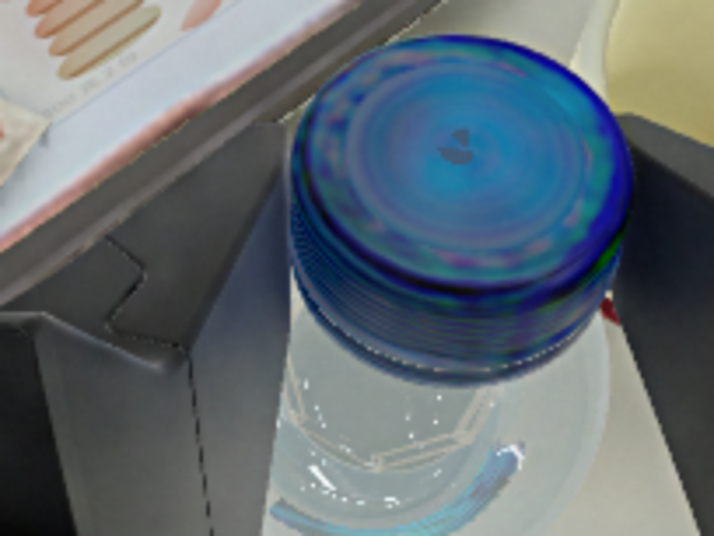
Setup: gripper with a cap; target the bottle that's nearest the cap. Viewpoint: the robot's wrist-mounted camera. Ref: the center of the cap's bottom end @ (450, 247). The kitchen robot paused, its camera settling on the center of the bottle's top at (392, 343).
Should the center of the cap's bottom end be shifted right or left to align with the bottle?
left
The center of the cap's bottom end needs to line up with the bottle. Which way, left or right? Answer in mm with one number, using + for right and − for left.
-6
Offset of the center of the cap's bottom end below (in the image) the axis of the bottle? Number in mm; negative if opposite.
-9
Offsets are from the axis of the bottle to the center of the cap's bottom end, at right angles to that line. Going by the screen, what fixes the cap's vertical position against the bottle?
Bring it lower
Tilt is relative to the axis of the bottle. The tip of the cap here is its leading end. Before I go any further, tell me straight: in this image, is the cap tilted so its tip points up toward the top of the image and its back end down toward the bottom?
No
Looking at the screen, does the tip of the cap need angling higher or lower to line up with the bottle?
Higher
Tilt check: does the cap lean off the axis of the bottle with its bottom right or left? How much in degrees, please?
left, 1 deg
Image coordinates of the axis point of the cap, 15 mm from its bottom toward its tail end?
(465, 154)
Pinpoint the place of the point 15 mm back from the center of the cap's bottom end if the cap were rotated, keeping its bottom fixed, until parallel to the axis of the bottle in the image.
(466, 217)
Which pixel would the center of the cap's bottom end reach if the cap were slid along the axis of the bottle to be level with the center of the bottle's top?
(442, 262)
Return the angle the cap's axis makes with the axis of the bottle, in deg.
23 deg
